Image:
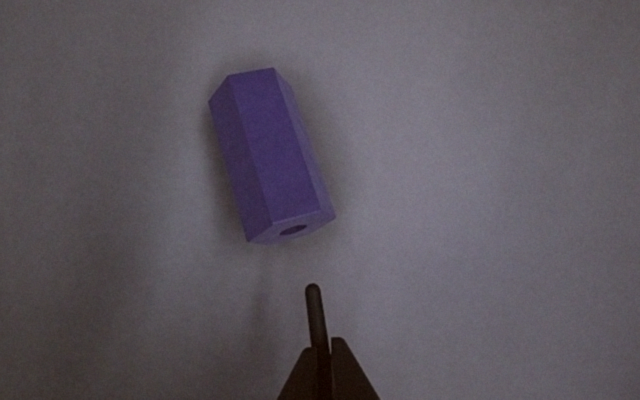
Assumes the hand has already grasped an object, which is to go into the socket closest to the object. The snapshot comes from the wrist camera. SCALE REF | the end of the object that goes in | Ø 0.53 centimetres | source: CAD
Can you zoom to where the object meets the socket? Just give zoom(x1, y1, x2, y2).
zoom(180, 170, 380, 370)
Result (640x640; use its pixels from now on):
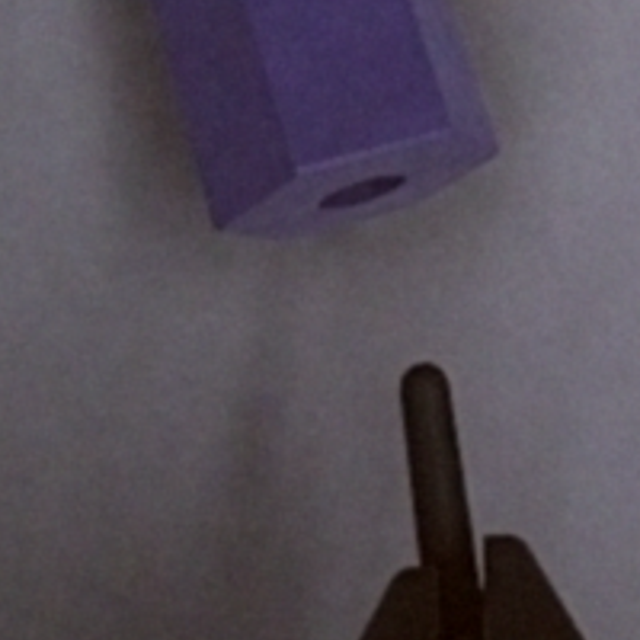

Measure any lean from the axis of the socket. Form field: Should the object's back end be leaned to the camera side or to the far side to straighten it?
The back end should be leaned 22° to the camera side.

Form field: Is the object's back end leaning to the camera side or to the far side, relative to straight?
The back end leans 22° to the far side.

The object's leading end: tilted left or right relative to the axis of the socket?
right

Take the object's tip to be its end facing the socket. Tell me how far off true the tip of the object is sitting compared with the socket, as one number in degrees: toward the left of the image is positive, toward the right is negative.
-9°

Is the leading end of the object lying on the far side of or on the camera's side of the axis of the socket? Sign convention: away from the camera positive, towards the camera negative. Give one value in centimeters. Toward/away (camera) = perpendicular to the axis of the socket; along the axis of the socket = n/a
-0.8

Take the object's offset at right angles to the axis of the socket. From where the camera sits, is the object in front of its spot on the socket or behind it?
in front

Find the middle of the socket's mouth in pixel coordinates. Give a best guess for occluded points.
(362, 192)

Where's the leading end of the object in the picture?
(421, 364)

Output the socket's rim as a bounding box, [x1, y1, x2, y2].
[318, 174, 406, 209]

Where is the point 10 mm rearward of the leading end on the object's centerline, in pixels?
(437, 483)

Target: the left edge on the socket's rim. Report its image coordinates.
(318, 206)

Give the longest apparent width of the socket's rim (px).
92

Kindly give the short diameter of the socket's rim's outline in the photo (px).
21

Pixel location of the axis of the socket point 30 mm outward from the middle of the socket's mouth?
(468, 528)

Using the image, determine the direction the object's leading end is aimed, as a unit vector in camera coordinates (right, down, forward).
[-0.13, -0.99, -0.09]

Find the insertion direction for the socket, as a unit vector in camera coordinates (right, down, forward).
[-0.31, -0.91, 0.27]

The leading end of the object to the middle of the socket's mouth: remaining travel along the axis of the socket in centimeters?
1.7 cm

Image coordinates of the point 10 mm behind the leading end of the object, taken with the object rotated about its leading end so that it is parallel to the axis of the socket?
(459, 487)

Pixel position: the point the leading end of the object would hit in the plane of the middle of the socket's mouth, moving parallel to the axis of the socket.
(360, 171)
